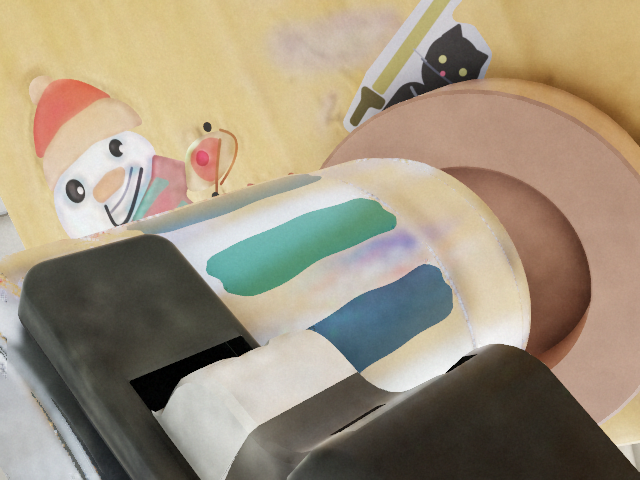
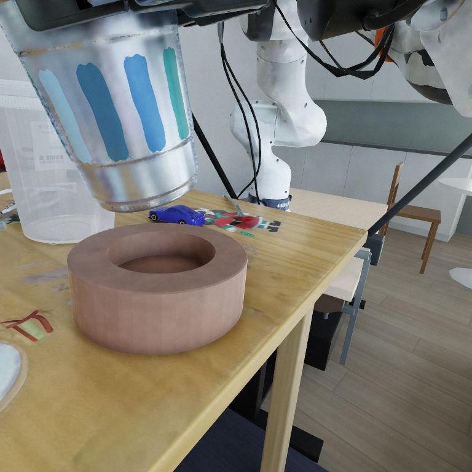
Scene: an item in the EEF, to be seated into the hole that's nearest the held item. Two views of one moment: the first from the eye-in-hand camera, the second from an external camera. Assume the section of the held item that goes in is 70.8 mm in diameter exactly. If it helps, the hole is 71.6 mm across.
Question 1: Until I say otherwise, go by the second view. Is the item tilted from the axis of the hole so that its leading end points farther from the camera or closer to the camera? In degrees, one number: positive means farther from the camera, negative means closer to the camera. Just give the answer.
11
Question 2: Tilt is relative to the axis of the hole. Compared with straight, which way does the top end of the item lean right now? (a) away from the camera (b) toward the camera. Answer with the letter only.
b
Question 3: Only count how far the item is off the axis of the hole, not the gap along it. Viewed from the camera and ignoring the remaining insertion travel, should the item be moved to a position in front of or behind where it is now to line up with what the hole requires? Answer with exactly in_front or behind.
in_front
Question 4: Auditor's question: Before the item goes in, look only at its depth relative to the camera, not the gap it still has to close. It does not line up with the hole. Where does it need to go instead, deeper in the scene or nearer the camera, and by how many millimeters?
Nearer the camera, 11 mm
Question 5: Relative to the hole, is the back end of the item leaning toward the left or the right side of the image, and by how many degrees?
Toward the left side, 15 degrees
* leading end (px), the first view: [414, 282]
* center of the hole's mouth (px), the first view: [466, 282]
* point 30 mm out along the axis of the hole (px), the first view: [440, 319]
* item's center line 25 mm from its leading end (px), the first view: [352, 320]
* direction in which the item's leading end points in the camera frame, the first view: [0.66, -0.32, 0.68]
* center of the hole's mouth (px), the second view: [162, 249]
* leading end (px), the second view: [148, 188]
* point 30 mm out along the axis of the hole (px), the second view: [162, 206]
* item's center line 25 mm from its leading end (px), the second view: [137, 151]
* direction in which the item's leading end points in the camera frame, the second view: [0.13, 0.82, 0.56]
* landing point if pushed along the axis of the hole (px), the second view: [149, 243]
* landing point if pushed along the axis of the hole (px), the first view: [452, 240]
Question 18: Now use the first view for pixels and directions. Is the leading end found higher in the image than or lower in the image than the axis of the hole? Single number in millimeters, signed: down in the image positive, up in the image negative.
-13
